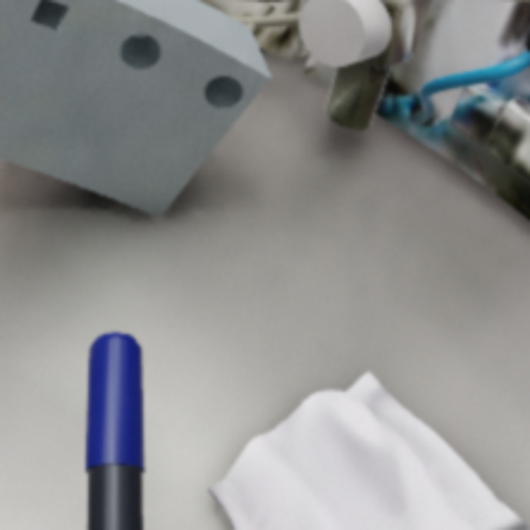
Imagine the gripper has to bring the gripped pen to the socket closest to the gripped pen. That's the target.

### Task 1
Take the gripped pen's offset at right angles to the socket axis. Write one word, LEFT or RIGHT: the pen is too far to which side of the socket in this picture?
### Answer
LEFT
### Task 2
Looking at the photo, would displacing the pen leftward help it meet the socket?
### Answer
No
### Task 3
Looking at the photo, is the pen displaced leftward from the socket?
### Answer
Yes
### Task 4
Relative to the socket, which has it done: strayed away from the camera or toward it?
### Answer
away
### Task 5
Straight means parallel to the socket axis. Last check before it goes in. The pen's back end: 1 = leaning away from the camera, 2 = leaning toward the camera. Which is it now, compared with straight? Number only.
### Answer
1
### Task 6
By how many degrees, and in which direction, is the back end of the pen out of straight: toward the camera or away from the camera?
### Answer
9°, away from the camera
